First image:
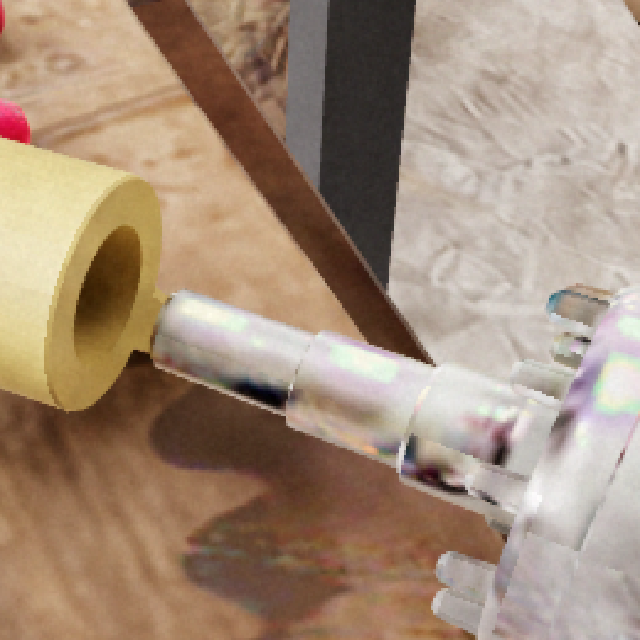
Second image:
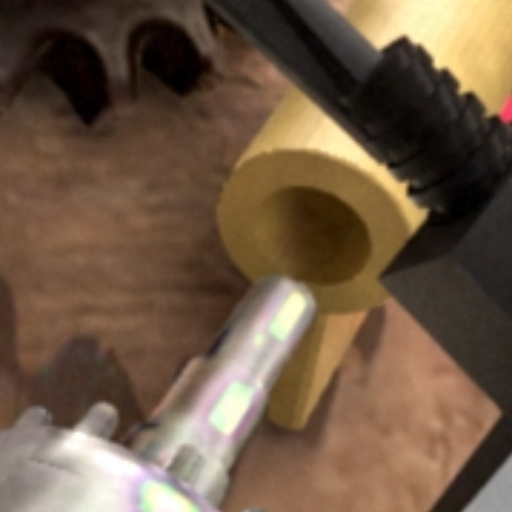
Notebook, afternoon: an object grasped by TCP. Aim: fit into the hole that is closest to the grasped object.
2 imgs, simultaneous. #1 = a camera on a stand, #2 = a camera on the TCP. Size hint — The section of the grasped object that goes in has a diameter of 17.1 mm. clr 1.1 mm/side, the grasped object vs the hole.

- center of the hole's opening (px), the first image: (108, 296)
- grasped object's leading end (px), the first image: (164, 325)
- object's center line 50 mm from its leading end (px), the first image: (515, 454)
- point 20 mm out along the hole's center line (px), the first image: (245, 338)
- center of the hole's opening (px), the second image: (311, 236)
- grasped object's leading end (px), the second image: (286, 298)
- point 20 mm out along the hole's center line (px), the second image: (260, 316)
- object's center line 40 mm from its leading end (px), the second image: (169, 473)
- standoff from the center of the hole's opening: 0.57 cm
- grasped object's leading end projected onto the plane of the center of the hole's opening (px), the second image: (299, 276)
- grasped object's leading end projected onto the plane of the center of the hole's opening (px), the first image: (128, 314)

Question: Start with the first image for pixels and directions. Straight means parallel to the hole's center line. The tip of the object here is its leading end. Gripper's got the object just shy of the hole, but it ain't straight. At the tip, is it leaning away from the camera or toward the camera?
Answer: Toward

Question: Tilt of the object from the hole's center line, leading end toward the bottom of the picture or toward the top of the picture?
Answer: up

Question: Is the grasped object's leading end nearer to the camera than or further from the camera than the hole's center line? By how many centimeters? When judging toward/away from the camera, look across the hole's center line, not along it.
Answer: further, 0.89 cm
